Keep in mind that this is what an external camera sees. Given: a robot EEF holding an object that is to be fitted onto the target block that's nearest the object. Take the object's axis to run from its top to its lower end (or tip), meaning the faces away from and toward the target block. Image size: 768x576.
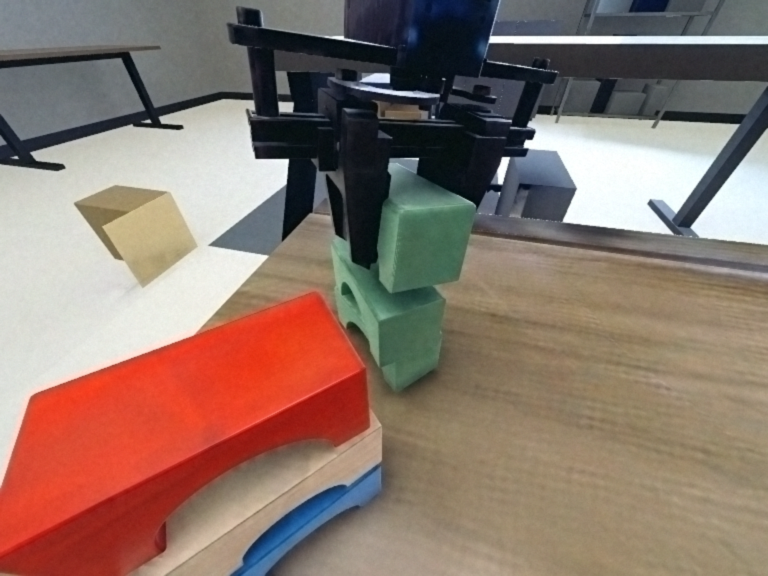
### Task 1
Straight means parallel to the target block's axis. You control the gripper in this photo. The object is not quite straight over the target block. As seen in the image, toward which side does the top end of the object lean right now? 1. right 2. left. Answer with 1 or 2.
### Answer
1
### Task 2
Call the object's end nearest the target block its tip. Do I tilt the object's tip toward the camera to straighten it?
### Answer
No.
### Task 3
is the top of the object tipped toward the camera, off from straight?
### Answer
no
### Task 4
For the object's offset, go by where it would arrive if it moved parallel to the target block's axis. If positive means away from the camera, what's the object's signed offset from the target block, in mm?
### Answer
+1.7 mm
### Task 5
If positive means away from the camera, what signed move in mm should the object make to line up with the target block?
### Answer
-1.7 mm
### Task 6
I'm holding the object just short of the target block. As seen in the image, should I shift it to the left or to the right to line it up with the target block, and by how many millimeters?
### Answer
To the left, 4.2 mm
